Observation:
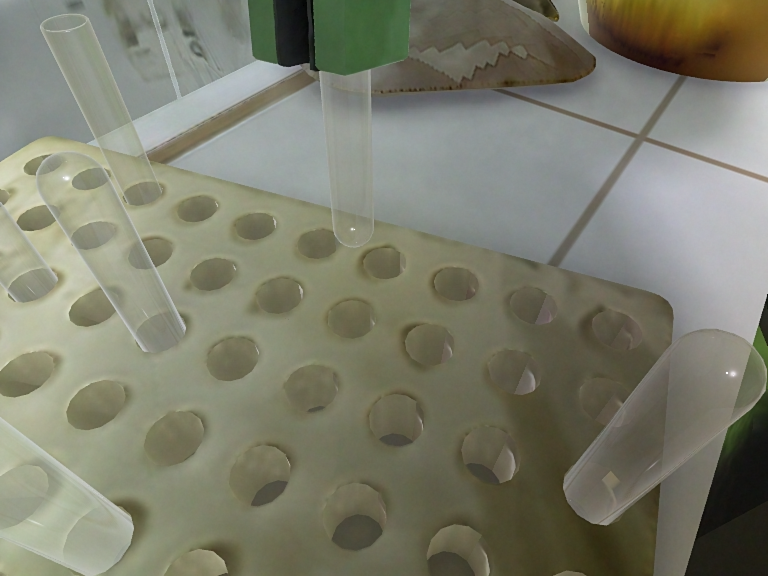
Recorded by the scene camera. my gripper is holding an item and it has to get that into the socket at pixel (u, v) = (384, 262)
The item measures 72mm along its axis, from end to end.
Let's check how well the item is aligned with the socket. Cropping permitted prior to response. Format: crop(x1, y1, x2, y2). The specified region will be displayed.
crop(240, 70, 500, 330)
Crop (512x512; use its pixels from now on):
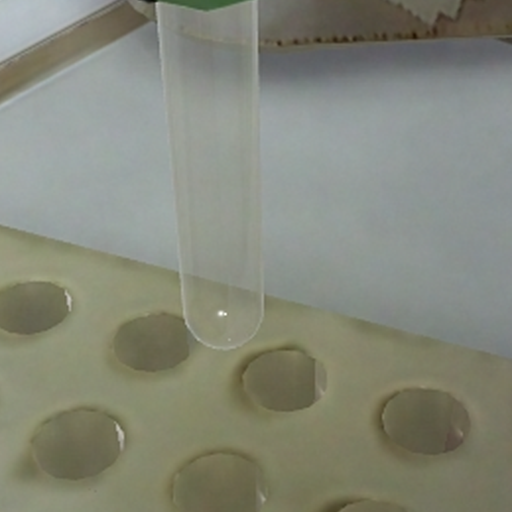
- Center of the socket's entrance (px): (285,379)
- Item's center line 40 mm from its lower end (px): (209,63)
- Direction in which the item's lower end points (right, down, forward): [0.01, 0.75, 0.66]
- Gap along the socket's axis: 3 mm
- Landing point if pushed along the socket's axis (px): (226,358)
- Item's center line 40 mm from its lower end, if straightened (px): (211,85)

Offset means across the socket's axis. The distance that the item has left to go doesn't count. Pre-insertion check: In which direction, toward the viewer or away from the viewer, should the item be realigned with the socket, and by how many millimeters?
Toward the viewer, 5 mm

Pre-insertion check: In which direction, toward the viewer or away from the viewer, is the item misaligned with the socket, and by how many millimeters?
Away from the viewer, 5 mm

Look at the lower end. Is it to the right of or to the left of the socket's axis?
Left

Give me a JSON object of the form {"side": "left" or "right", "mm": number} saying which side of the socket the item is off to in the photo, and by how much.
{"side": "left", "mm": 9}

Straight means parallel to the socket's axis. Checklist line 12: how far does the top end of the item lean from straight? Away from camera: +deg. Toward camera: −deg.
8°

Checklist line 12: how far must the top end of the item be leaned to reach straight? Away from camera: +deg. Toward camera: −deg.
-8°
